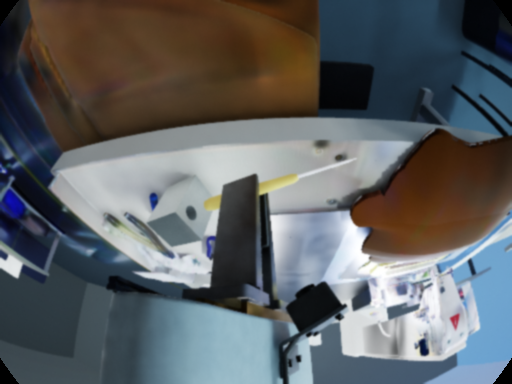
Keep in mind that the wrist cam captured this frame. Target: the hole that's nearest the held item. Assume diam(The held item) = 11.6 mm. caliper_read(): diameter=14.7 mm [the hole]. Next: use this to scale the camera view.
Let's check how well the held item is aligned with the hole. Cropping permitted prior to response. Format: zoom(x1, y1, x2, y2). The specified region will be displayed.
zoom(150, 150, 250, 250)
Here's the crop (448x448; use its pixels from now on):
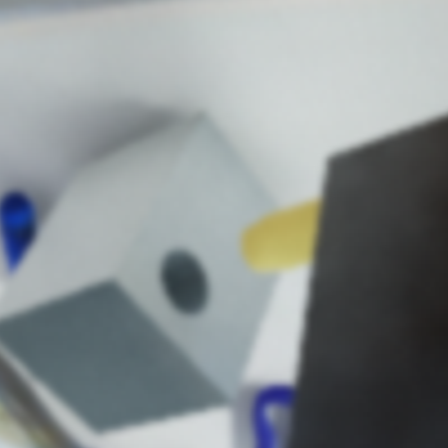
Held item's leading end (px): (246, 251)
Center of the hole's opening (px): (185, 282)
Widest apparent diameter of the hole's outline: 68 px
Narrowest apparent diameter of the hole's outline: 44 px
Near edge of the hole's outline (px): (163, 289)
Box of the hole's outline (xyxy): [161, 248, 208, 315]
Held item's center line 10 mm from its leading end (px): (288, 238)
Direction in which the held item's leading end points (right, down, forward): [-0.90, 0.28, 0.32]
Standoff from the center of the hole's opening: 20 mm
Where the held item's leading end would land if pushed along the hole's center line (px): (174, 276)
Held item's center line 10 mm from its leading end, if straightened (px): (286, 238)
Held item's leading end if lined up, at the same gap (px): (257, 257)
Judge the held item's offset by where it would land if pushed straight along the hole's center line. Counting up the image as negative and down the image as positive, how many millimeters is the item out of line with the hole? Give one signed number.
-2 mm
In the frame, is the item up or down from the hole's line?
It's up from the line in the frame.
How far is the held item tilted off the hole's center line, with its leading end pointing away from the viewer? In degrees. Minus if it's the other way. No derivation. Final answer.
-4
